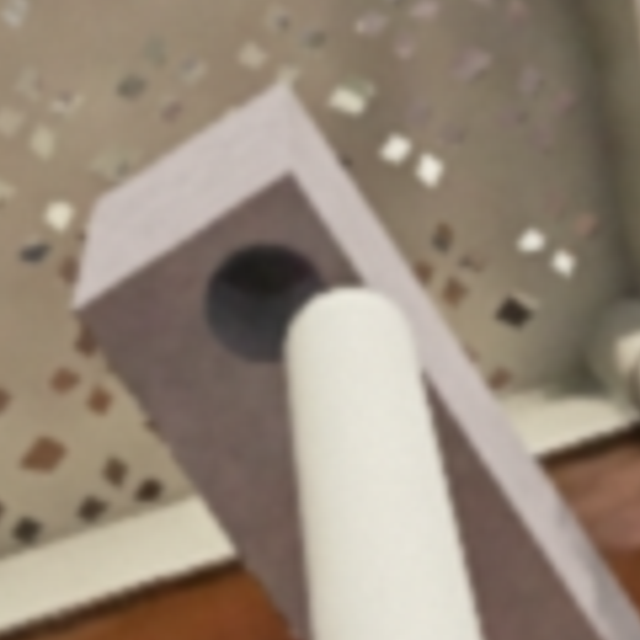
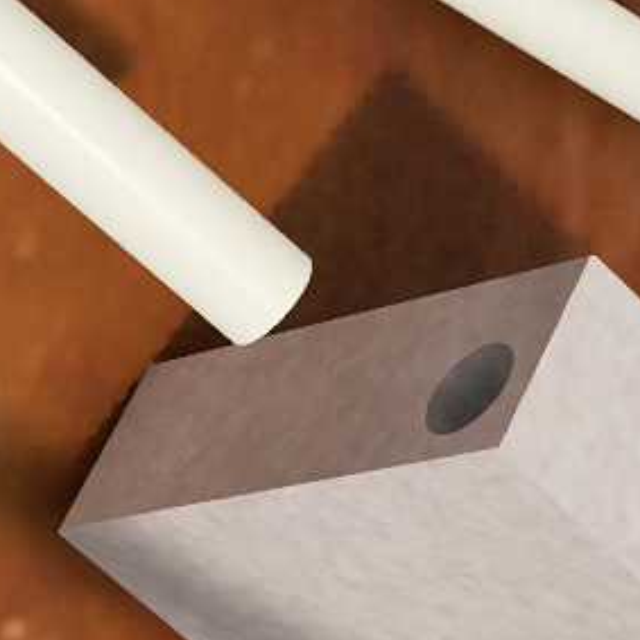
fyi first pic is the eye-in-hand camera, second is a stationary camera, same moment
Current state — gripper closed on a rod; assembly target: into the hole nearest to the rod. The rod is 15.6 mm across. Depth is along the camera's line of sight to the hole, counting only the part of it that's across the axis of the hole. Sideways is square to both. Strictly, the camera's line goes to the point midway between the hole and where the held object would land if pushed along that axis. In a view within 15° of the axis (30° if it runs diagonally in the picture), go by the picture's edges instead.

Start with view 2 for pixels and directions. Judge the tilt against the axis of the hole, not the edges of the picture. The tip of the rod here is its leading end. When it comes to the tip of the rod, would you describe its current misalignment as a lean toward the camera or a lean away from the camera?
Toward
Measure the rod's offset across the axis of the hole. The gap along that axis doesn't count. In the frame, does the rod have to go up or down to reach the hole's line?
It has to go up in the frame.
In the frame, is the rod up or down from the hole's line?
It's down from the line in the frame.
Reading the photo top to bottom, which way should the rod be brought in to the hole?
Toward the top
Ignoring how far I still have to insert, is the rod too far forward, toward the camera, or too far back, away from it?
It's too far forward.
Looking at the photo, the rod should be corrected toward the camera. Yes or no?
No
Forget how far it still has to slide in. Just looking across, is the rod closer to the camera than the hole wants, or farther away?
closer
